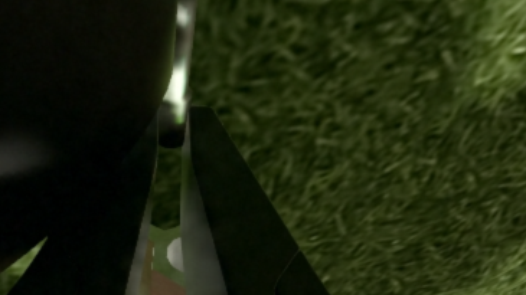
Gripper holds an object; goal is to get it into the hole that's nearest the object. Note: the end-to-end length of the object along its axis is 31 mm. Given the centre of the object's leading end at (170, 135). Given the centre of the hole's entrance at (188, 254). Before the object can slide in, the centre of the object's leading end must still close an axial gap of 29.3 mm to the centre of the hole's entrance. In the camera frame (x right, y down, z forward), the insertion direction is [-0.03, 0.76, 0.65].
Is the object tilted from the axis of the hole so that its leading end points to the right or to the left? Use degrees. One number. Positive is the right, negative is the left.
-1
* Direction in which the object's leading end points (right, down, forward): [-0.04, 0.75, 0.67]
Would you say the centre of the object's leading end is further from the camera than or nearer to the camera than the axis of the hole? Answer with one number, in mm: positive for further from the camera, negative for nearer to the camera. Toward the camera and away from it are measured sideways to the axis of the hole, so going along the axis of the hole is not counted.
3.0
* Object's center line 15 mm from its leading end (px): (176, 70)
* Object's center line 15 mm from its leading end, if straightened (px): (175, 69)
